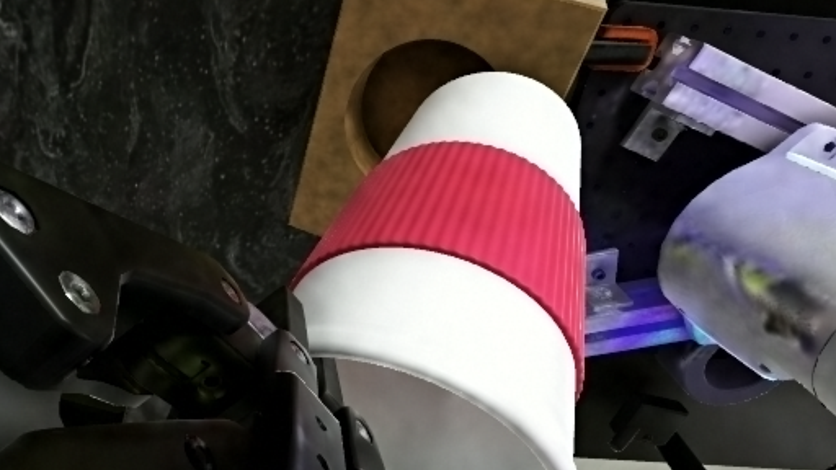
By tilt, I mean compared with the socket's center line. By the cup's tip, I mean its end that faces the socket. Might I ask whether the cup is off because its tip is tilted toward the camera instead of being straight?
Yes

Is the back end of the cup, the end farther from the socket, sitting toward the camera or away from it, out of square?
Away from it

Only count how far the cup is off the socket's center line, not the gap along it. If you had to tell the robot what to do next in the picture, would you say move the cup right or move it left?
I'd say move it left.

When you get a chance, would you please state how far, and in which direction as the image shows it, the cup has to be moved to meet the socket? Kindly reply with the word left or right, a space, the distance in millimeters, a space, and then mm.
left 29.3 mm

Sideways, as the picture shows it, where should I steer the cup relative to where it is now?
Further left
